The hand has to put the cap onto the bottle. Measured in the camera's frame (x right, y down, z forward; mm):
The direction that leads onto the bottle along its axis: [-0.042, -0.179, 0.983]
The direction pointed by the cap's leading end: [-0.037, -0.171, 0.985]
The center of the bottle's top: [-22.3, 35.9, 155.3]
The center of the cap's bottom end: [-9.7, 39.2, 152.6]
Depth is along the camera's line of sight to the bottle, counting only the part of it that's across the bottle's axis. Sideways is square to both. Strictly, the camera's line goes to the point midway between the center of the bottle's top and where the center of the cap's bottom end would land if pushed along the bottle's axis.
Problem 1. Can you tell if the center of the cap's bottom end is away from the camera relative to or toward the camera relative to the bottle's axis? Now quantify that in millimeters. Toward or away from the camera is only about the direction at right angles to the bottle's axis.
away, 1 mm

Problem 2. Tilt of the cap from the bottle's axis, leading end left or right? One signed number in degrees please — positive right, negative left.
0

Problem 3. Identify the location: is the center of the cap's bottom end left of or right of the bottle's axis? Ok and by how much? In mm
right, 13 mm

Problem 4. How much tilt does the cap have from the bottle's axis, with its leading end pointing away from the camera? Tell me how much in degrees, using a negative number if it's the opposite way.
0
